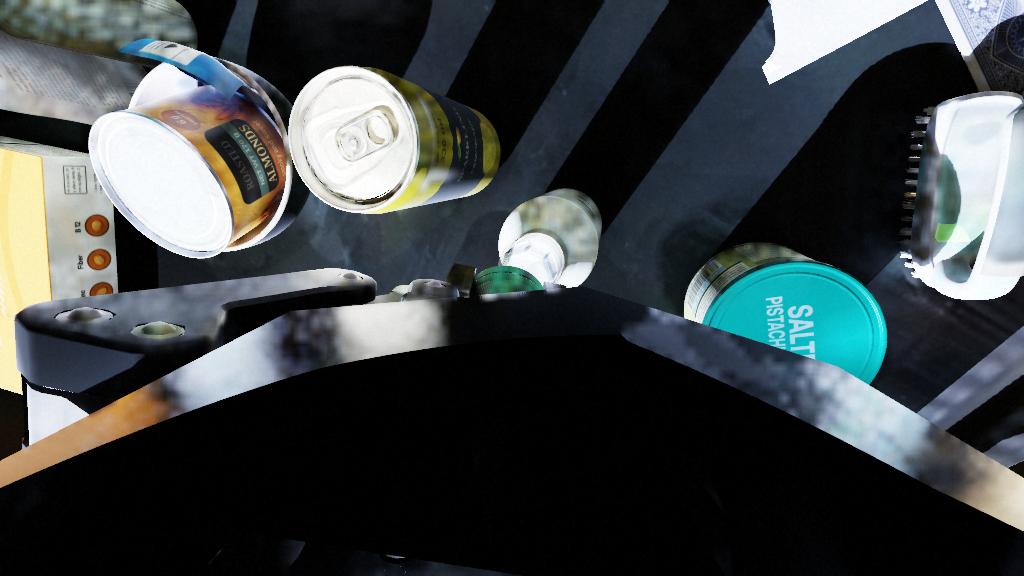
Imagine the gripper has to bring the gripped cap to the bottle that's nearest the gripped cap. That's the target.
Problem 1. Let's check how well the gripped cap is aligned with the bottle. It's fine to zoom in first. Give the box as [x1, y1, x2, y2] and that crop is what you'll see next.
[430, 190, 590, 350]
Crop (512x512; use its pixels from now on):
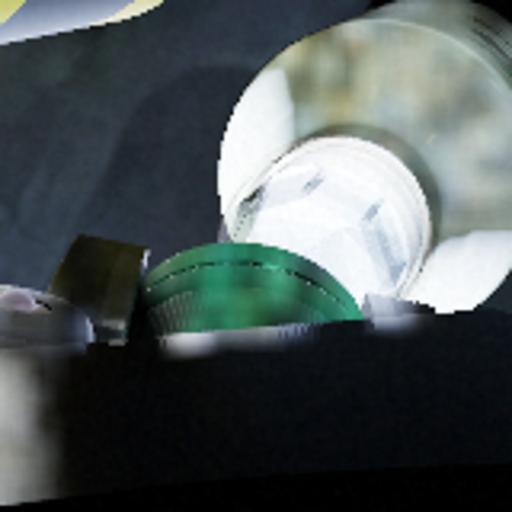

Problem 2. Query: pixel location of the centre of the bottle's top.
(296, 279)

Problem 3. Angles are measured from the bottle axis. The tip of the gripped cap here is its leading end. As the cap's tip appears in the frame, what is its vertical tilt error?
Tip tilted up

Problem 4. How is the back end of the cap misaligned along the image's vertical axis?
Tilted down

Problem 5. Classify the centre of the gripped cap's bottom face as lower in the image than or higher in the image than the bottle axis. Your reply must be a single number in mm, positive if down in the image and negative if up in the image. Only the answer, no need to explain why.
3.7

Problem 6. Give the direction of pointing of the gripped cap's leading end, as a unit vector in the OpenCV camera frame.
[0.08, -0.63, 0.77]

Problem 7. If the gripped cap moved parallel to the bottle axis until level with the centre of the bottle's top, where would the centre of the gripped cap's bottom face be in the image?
(268, 311)

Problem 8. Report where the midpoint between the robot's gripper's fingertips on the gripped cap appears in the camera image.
(239, 362)

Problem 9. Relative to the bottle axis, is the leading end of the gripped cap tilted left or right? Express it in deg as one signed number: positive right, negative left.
-6

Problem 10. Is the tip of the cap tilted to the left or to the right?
The tip is tilted to the left.

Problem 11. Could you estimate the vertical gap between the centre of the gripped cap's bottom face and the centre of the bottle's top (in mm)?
11.8

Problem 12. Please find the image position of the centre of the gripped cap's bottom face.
(245, 339)

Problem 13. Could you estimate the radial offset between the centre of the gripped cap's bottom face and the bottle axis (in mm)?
4.8

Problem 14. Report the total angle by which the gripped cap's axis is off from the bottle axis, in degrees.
26
